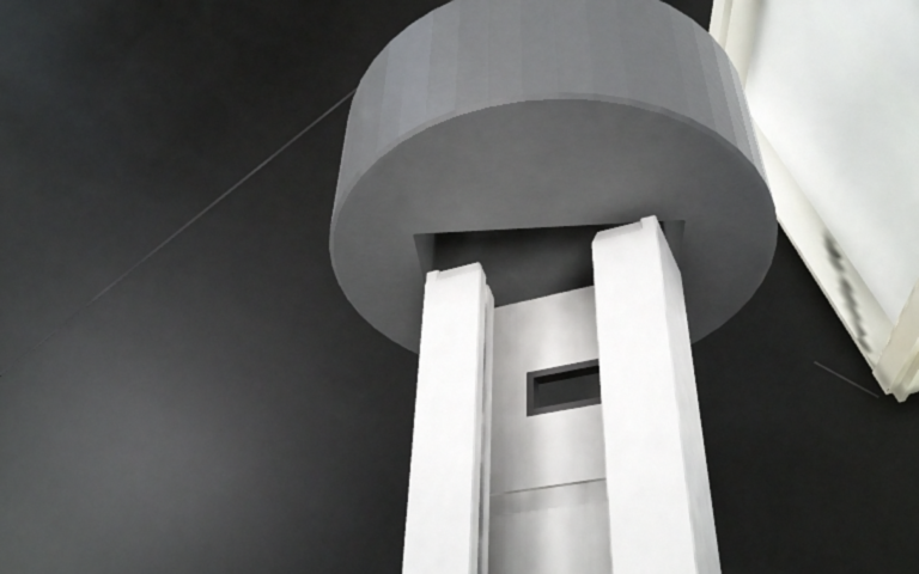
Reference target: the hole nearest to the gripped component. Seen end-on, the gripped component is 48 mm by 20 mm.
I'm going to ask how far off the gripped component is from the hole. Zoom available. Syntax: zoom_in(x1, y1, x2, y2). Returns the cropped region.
zoom_in(280, 54, 800, 574)
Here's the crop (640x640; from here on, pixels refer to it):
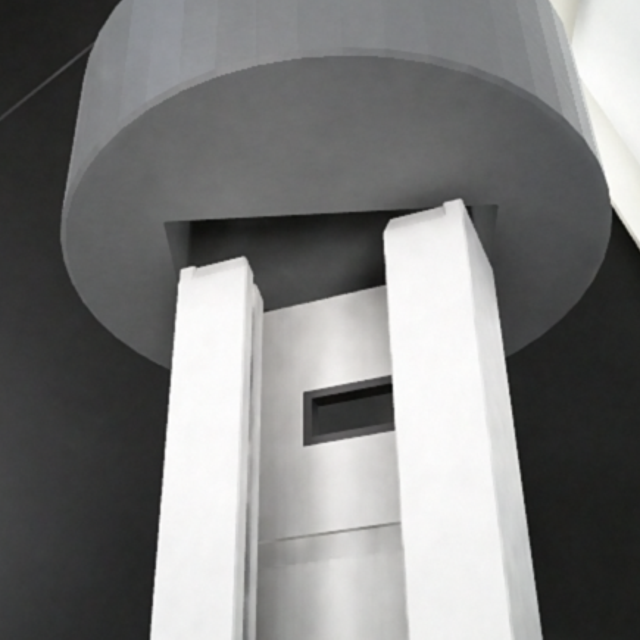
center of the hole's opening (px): (330, 262)
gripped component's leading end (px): (334, 268)
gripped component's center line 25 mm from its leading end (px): (338, 400)
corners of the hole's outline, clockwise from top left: (163, 221), (498, 204), (485, 299), (184, 312)
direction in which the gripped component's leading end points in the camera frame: [0.04, -0.81, 0.58]
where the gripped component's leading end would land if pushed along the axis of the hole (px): (334, 262)
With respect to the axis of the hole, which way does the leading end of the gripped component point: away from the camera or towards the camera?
towards
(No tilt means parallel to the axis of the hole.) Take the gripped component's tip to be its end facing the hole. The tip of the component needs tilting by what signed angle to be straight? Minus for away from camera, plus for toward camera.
-1.7°
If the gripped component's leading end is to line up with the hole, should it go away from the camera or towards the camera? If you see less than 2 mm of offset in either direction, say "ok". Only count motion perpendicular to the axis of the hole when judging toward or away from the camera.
ok
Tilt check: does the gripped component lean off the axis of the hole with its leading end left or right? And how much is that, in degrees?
right, 0.9 degrees
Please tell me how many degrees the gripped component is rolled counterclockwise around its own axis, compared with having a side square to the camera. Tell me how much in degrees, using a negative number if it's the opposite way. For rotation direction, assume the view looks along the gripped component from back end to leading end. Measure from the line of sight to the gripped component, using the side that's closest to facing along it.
19.4
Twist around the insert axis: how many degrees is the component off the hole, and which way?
18.8°, counterclockwise
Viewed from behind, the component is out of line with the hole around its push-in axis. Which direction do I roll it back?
Clockwise
